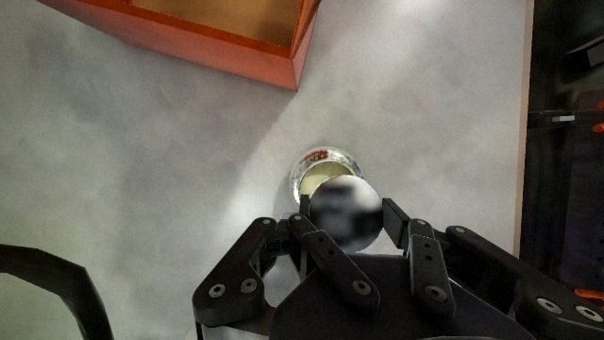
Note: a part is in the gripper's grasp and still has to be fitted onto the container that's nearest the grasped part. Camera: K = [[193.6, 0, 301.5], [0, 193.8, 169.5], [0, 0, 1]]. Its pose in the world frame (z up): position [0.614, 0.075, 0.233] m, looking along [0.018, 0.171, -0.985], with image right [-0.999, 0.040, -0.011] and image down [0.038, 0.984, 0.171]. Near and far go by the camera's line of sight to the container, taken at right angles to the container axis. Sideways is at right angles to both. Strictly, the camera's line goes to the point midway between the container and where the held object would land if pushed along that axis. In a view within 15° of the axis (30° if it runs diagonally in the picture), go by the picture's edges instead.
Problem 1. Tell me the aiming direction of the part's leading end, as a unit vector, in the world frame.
[0.00, 0.24, -0.97]
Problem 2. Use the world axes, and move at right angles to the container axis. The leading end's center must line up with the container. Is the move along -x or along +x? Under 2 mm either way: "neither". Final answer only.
+x
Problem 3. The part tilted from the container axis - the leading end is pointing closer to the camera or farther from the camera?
farther
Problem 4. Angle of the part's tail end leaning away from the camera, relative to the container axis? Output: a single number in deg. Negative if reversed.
-13
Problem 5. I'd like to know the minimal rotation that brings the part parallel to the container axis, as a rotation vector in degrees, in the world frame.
[-14, 0, 0]
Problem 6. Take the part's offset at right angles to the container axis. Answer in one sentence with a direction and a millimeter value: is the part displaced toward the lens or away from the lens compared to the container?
It is displaced 16 mm away from the lens.
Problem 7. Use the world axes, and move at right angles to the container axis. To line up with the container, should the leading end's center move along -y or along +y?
-y
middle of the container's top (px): (330, 192)
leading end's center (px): (342, 211)
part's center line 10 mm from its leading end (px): (345, 213)
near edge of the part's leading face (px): (326, 179)
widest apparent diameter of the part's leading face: 74 px
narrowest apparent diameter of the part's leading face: 72 px
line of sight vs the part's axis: 13°
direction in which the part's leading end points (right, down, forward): [0.02, 0.07, 1.00]
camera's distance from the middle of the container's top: 18.1 cm
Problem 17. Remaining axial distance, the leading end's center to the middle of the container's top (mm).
Hard to tell at this size: probably 5 to 24 mm. A closer look would settle it.
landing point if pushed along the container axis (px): (340, 206)
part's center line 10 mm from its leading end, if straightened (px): (345, 216)
